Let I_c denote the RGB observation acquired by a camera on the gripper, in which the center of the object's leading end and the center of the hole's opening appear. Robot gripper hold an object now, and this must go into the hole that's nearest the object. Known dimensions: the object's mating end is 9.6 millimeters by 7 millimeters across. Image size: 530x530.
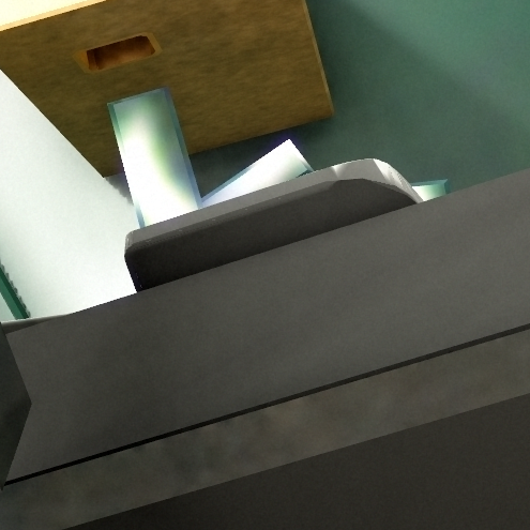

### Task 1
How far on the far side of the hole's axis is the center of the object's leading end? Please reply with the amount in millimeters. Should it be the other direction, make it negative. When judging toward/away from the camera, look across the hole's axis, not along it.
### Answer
1

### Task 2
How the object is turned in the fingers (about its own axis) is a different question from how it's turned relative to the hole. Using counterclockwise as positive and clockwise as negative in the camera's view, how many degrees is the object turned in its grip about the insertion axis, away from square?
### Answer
-7°

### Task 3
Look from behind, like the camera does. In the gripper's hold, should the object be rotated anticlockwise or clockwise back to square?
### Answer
It should be rotated anticlockwise by 7 degrees.

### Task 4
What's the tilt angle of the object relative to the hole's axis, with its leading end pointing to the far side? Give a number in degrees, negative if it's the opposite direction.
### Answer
1

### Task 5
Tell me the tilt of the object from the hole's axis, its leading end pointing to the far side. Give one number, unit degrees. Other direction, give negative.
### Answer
1

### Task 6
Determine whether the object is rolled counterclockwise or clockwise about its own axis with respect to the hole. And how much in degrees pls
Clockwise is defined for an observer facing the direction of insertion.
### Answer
Clockwise, 7°

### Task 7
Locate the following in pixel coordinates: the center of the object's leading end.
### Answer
(139, 100)

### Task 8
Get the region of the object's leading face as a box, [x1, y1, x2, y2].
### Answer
[105, 83, 172, 116]

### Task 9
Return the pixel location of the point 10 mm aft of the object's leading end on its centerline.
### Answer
(153, 164)

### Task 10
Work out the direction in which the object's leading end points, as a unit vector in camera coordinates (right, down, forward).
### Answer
[-0.19, -0.88, 0.44]

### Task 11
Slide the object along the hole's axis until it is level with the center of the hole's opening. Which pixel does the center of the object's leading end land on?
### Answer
(129, 52)
